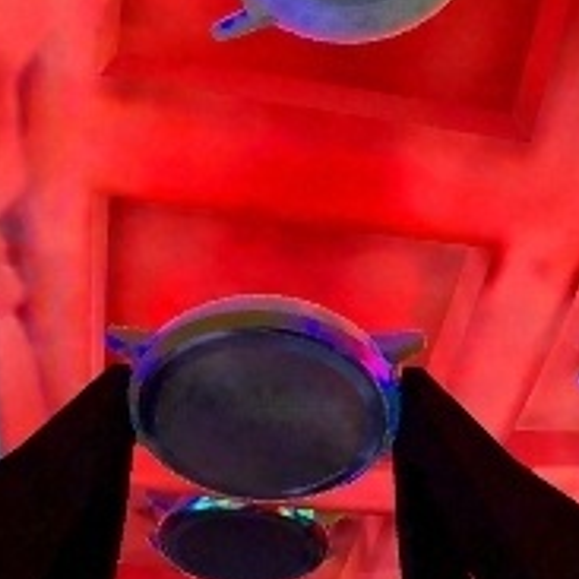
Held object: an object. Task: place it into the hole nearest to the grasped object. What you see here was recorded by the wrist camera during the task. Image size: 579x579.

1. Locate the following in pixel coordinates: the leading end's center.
[266, 379]

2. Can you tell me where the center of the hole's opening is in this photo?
[272, 350]

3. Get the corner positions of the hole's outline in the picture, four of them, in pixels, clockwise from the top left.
[89, 189], [496, 246], [413, 463], [90, 422]

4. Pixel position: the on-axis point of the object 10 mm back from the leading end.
[262, 421]

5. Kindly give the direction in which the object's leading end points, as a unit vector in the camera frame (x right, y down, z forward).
[0.03, -0.40, 0.91]

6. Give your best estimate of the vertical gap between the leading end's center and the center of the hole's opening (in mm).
12.5 mm

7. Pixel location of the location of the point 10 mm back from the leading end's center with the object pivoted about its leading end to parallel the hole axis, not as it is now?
[262, 422]

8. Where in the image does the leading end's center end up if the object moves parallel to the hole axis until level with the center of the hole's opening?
[269, 331]

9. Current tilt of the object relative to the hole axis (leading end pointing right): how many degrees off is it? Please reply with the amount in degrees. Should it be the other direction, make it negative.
0

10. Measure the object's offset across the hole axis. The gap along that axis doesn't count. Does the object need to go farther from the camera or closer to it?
Farther from the camera, by 4.5 mm.

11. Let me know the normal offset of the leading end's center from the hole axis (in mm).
4.5 mm
